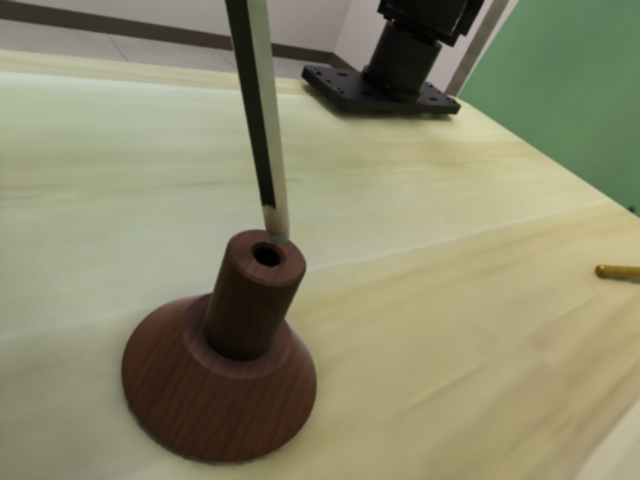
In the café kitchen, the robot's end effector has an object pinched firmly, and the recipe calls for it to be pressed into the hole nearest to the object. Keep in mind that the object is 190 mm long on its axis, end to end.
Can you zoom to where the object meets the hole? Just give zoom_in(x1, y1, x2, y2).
zoom_in(220, 150, 350, 280)
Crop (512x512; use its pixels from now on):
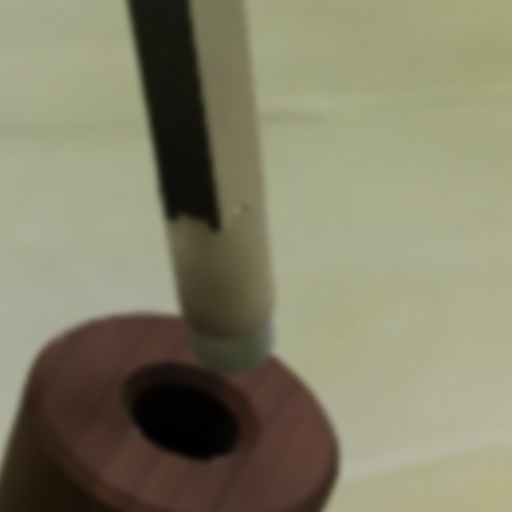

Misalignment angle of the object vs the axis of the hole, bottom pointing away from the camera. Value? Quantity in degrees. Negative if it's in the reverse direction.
+23

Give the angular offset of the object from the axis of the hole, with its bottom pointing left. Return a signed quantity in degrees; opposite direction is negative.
-16

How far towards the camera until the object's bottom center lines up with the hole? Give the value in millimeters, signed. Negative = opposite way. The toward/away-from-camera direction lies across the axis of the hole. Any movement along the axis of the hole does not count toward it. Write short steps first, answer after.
Bottom at (234, 346), hole at (190, 410)
Gap along the axis ≈ 5.6 mm
Pushed straight in, it lands at (214, 398)
Its miss has a component of 19.5 px away from the camera
Scale that way ≈ 7.77 px/mm
Offset = 19.5 / 7.77 = 2.5 mm
=> +2.5
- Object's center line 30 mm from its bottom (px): (197, 90)
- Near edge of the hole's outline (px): (174, 449)
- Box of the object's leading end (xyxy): [192, 311, 276, 382]
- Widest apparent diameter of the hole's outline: 129 px
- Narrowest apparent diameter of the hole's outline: 80 px
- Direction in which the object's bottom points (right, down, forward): [0.01, 0.55, 0.83]
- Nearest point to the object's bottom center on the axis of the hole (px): (210, 357)
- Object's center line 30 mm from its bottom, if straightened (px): (360, 23)
